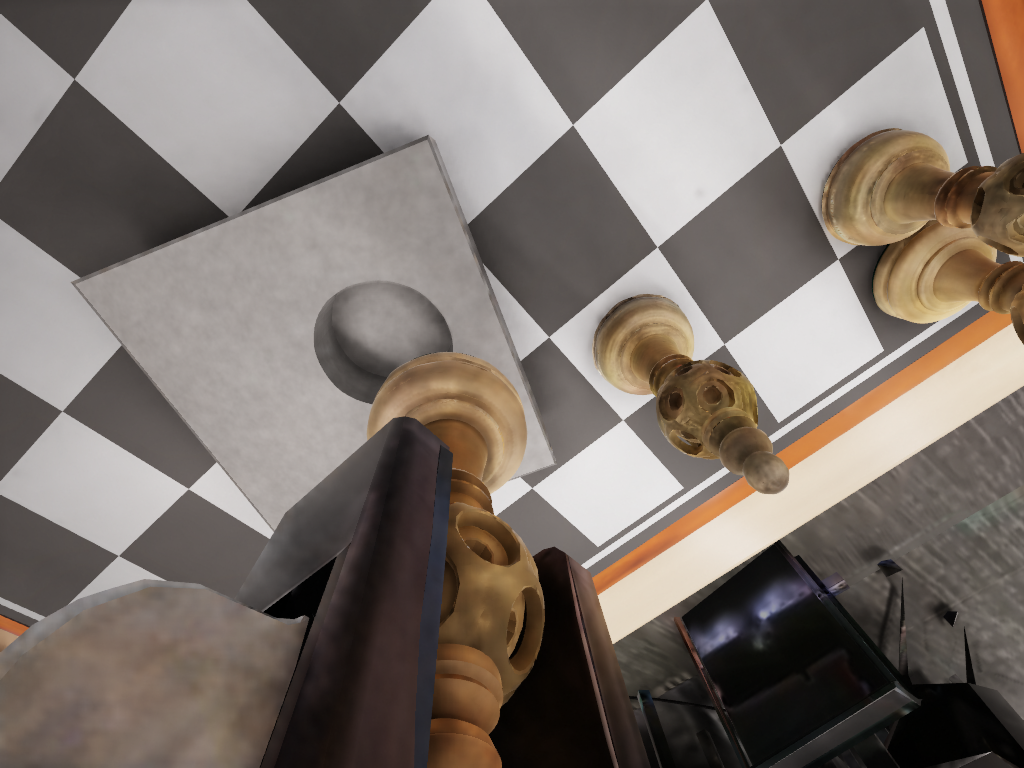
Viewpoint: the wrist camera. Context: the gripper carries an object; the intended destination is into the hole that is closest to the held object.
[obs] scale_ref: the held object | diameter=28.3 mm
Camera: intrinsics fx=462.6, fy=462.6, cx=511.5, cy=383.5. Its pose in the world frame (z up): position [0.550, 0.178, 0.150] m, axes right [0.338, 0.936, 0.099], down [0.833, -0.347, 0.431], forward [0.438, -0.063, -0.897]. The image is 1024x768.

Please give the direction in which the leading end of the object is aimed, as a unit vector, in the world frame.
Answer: [0.03, 0.00, -1.00]
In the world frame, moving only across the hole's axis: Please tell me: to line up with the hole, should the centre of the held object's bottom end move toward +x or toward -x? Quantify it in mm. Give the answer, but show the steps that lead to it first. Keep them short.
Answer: Move to the right ≈ -16.0 mm, along [0.58, 0.81, 0.00]
Move away from the viewer ≈ -1.6 mm, along [0.81, -0.58, 0.00]
x: -16.0 × 0.58 + -1.6 × 0.81 = -10.6 mm
Final answer: -x, 10.6 mm
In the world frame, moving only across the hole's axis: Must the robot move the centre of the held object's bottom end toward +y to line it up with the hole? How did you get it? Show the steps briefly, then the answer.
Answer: Move to the right ≈ -16.0 mm, along [0.58, 0.81, 0.00]
Move away from the viewer ≈ -1.6 mm, along [0.81, -0.58, 0.00]
y: -16.0 × 0.81 + -1.6 × -0.58 = -12.0 mm
Final answer: no
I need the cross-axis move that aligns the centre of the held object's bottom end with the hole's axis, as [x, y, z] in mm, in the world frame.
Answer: [-10.6, -12.1, 0.0]
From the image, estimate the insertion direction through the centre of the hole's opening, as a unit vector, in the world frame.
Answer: [0.00, 0.00, -1.00]
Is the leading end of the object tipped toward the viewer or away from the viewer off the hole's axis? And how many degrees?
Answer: away, 1 deg
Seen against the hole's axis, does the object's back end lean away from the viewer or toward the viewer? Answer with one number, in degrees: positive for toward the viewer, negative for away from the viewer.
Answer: +1
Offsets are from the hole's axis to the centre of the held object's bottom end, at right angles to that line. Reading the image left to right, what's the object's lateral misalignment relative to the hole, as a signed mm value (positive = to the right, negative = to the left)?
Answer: +16.0 mm
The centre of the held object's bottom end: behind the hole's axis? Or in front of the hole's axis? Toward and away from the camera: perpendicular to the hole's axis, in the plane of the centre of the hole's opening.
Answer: behind
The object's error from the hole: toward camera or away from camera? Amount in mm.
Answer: Away from camera, 1.6 mm.
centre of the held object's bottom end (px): (449, 417)
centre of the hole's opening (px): (384, 347)
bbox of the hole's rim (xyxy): [313, 280, 452, 406]
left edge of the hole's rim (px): (313, 331)
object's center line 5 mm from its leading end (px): (448, 430)
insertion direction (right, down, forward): [-0.10, -0.43, 0.90]
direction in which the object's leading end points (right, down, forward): [-0.09, -0.41, 0.91]
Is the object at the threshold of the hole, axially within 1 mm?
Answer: no
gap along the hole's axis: 24.0 mm
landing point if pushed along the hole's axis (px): (451, 367)
